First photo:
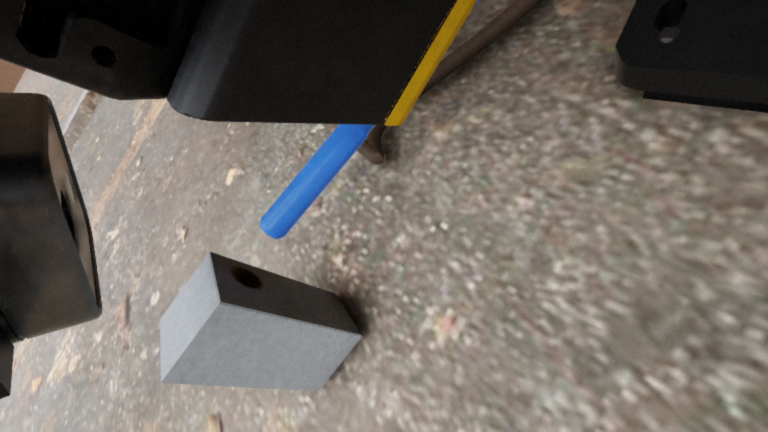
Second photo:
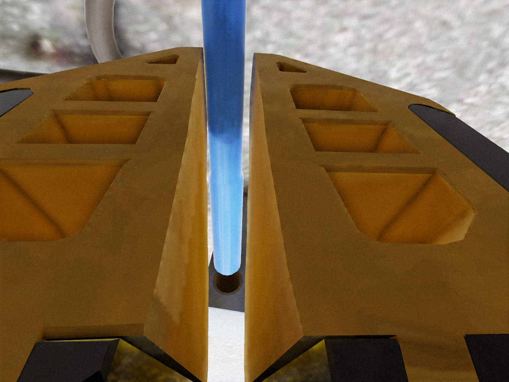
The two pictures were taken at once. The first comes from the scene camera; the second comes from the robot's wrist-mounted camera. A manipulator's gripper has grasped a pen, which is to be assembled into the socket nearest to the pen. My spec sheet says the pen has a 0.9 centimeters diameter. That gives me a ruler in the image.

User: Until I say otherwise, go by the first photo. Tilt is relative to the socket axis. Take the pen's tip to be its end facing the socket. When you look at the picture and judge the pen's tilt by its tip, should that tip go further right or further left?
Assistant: The tip should go further right.

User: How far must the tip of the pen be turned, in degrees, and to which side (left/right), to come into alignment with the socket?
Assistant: 3 degrees, right

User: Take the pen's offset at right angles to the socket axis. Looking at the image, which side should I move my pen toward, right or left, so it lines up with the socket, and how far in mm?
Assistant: Right, 2.9 mm

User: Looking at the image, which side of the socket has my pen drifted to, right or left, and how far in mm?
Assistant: Left, 2.9 mm

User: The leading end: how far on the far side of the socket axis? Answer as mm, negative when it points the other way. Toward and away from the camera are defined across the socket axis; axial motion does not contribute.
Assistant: -2.7

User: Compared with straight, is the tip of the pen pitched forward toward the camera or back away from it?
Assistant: The tip is pitched forward toward the camera.

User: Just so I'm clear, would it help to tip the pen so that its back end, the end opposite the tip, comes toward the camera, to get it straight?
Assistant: Yes
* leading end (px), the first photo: (269, 232)
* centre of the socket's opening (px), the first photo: (247, 277)
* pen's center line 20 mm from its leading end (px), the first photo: (309, 182)
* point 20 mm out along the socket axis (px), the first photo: (282, 229)
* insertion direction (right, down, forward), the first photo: [-0.61, 0.79, 0.09]
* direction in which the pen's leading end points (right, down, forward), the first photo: [-0.64, 0.76, 0.04]
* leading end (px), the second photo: (227, 266)
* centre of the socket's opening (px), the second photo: (227, 281)
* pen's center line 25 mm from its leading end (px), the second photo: (226, 218)
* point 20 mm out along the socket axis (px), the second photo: (226, 253)
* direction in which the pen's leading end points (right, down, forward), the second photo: [-0.05, 0.73, 0.68]
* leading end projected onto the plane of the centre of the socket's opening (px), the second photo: (228, 290)
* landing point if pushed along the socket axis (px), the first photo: (236, 276)
